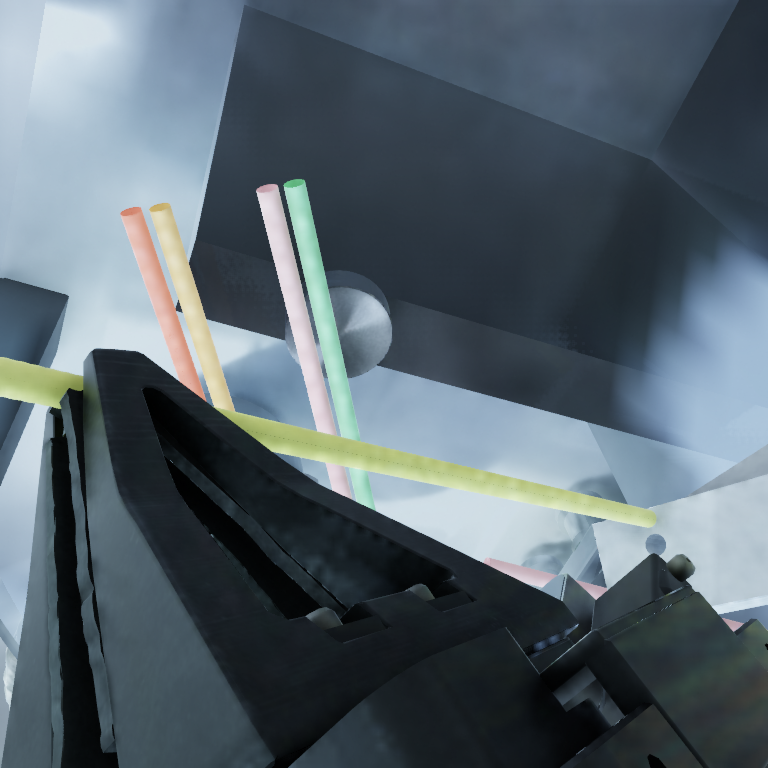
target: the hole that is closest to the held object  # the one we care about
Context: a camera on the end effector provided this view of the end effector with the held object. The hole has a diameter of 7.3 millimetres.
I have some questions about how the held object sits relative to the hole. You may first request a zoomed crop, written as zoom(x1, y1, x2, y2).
zoom(580, 460, 690, 570)
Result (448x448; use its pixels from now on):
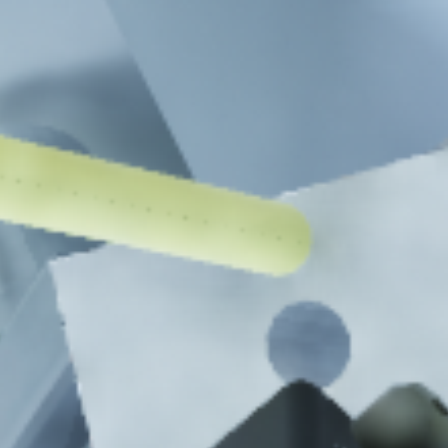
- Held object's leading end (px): (277, 238)
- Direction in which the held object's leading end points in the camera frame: [0.67, 0.21, 0.71]
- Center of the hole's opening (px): (308, 345)
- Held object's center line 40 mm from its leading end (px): (31, 185)
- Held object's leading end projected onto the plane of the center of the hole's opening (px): (300, 242)
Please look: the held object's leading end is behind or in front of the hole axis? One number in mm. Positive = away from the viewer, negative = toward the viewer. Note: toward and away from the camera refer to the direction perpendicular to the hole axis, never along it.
2
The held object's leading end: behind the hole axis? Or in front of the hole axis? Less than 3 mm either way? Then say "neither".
neither
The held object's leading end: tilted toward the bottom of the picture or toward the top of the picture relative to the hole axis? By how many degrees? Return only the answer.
Down, 0.9°
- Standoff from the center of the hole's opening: 4 mm
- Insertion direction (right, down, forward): [0.67, 0.19, 0.72]
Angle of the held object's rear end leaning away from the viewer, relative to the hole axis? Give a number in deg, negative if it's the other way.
0.4
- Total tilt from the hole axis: 1.0°
